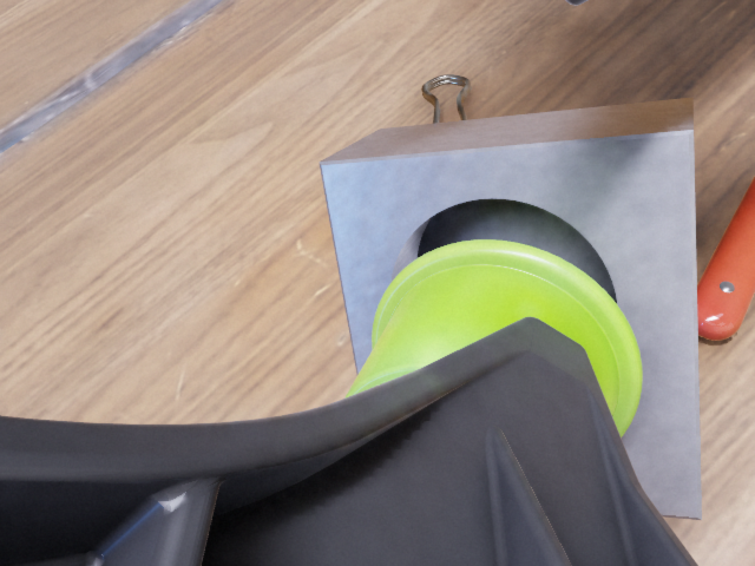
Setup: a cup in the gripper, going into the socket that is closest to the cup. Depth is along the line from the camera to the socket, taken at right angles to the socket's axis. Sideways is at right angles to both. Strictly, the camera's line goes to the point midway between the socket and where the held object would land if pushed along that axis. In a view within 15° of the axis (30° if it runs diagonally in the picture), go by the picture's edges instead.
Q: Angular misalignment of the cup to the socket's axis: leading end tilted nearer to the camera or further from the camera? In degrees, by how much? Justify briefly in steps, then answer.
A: If it were straight, the cup would be seen about 29° from end-on
It's seen about 36° from end-on
Its rear end leans 36 - 29 = 7° further from the camera, so its leading end points nearer to the camera
=> Nearer, 7 deg
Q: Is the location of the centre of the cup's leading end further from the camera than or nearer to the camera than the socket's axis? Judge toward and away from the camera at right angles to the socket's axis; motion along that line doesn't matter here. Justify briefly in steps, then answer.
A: Leading end at (501, 361), socket at (498, 309)
Gap along the axis ≈ 32.7 mm
Pushed straight in, it lands at (531, 296)
Its miss has a component of 27.3 px nearer to the camera
Scale that way ≈ 4.01 px/mm
Offset = 27.3 / 4.01 = 6.8 mm
=> Nearer
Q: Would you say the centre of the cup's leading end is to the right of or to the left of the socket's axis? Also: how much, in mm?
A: Right, 5.3 mm
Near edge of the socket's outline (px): (547, 211)
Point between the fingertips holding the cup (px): (456, 401)
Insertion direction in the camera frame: [0.35, -0.36, 0.87]
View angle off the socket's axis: 26 deg
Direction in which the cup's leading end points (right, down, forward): [0.37, -0.46, 0.81]
